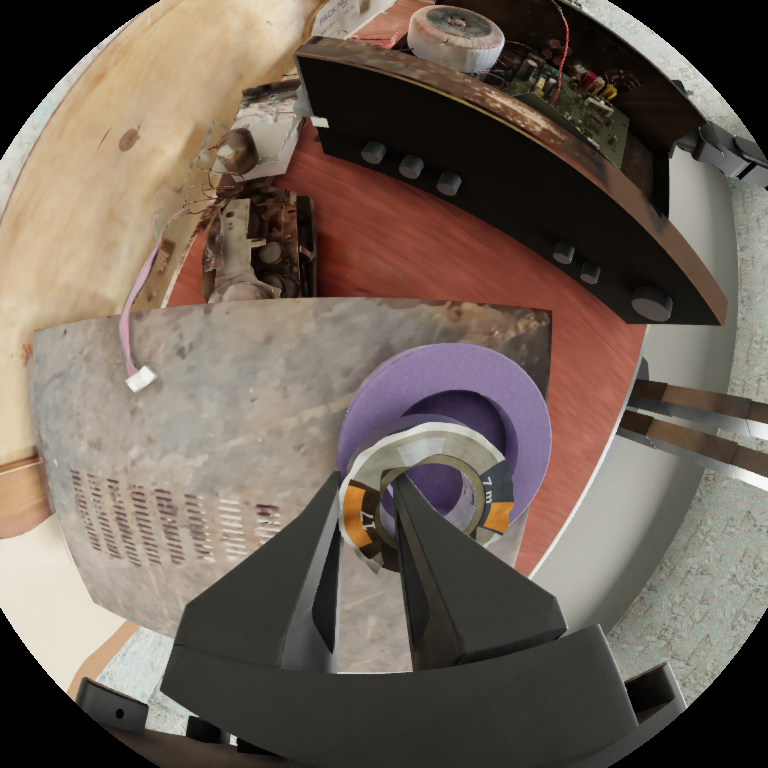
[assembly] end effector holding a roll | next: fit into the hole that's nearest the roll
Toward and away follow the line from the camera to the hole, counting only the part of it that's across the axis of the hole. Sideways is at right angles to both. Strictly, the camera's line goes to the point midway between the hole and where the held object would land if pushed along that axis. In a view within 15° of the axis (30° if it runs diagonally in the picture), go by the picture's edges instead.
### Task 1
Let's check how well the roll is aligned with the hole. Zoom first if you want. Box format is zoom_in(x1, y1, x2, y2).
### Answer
zoom_in(250, 290, 570, 610)
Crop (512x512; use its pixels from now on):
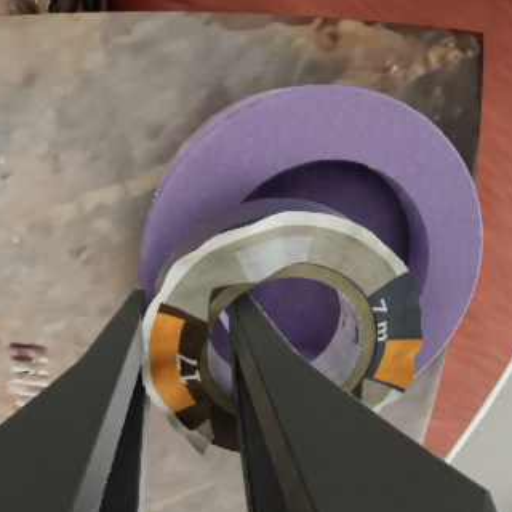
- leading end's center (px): x=274, y=317
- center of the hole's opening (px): x=326, y=273
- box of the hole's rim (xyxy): [211, 159, 428, 371]
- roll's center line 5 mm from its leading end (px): x=277, y=325
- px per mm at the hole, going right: 3.7
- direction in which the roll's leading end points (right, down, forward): [-0.04, -0.09, 1.00]
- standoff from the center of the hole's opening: 12.6 mm
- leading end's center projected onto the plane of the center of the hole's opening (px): x=266, y=297
